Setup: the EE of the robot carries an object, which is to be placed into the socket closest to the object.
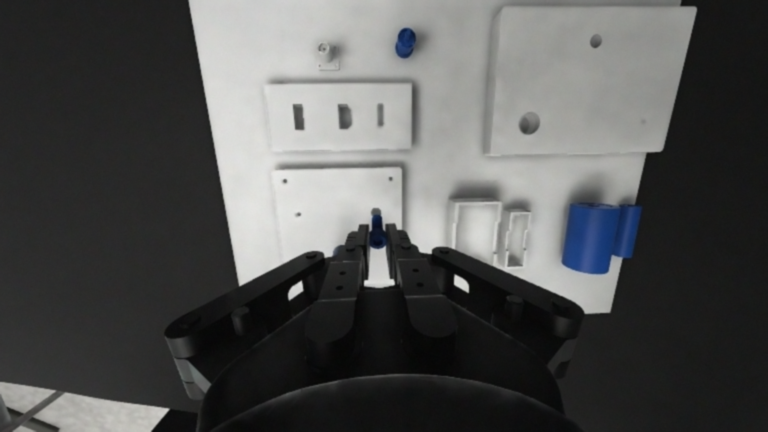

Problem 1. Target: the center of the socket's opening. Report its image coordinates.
(376, 212)
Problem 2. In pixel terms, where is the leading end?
(376, 218)
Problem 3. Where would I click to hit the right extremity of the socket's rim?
(381, 212)
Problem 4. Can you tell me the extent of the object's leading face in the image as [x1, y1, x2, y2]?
[371, 214, 382, 222]
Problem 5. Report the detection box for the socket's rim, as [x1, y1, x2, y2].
[371, 207, 381, 217]
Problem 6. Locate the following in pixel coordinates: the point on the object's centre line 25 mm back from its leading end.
(377, 239)
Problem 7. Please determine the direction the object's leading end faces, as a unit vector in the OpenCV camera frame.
[-0.05, -0.58, 0.81]
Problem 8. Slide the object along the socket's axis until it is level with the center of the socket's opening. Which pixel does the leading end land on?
(376, 212)
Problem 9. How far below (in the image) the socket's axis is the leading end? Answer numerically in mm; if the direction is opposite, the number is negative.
0
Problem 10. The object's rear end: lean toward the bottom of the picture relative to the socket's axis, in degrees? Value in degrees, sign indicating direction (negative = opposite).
22.9
